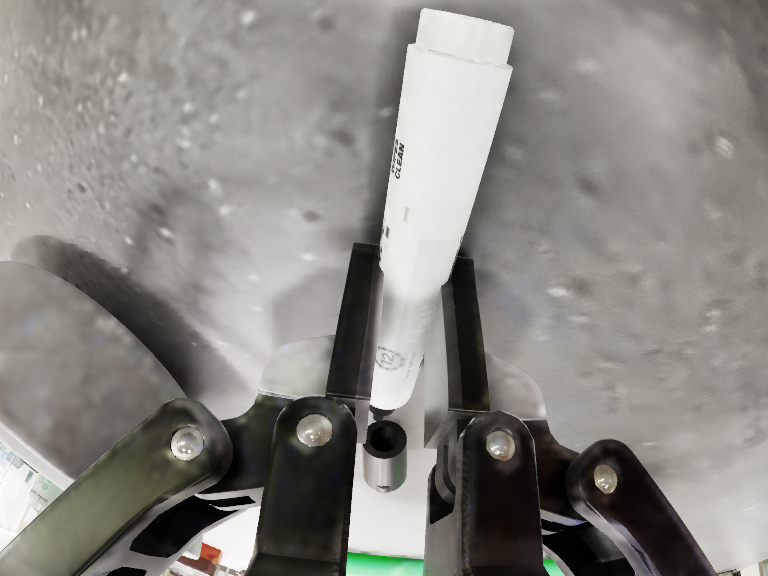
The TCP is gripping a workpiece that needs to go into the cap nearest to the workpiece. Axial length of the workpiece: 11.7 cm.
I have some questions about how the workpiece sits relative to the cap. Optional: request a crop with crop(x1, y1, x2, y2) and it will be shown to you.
crop(300, 360, 450, 510)
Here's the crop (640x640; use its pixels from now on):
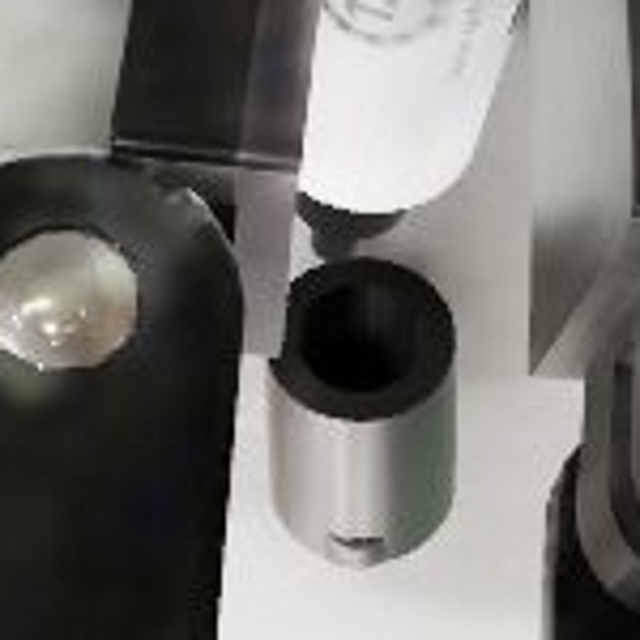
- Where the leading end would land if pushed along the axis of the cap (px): (334, 314)
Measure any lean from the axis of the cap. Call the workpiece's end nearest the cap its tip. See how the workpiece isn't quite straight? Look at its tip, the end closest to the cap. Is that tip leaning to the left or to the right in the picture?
Left
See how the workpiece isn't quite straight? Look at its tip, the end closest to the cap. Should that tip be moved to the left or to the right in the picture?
Right
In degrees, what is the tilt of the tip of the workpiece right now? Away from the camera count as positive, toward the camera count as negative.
+3.5°
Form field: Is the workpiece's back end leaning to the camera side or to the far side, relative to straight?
The back end leans 3.5° to the camera side.
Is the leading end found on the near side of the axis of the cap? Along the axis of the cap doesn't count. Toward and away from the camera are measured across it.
No
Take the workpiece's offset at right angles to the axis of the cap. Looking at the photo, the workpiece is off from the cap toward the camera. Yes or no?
No
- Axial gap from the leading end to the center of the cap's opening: 10.3 mm
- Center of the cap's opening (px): (359, 337)
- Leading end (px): (331, 252)
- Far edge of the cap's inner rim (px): (357, 283)
